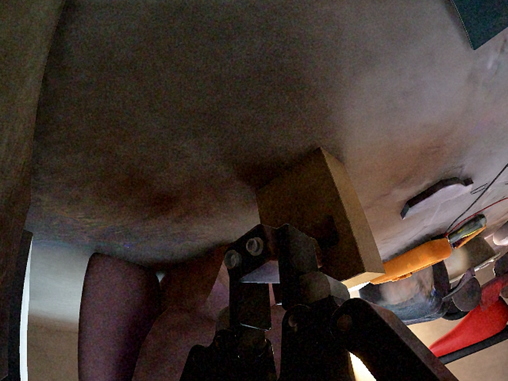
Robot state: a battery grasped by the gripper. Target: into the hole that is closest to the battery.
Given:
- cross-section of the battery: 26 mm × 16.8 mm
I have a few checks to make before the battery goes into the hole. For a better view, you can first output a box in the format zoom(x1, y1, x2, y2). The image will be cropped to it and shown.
zoom(250, 160, 420, 330)
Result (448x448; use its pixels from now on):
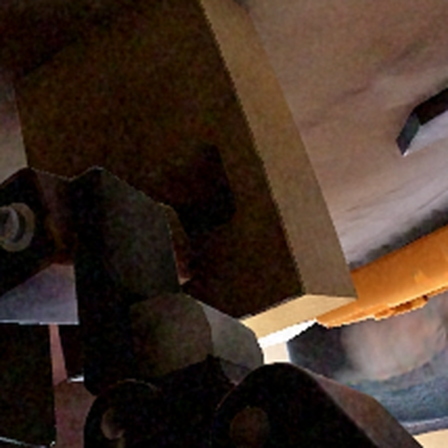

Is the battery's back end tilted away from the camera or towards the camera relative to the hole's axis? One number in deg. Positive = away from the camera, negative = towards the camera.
-4

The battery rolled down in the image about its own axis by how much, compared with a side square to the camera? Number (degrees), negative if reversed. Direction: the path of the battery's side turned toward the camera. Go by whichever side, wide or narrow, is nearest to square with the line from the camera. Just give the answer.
-34

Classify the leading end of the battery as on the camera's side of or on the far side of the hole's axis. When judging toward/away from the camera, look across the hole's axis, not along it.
Far side

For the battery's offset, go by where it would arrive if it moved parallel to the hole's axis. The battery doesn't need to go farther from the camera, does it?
No, it doesn't.

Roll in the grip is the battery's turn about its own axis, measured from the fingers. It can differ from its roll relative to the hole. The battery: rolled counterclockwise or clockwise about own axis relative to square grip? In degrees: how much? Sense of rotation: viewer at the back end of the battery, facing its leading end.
Counterclockwise, 5°

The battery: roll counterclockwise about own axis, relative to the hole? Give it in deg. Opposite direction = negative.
8

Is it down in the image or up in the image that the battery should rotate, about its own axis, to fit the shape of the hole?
Down
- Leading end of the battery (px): (138, 266)
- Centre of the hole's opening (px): (173, 203)
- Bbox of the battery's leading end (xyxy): [79, 200, 204, 328]
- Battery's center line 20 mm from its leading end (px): (81, 259)
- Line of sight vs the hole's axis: 34°
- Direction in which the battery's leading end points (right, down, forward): [0.67, 0.28, 0.69]
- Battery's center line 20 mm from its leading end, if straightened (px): (76, 256)
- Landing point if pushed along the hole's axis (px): (144, 266)
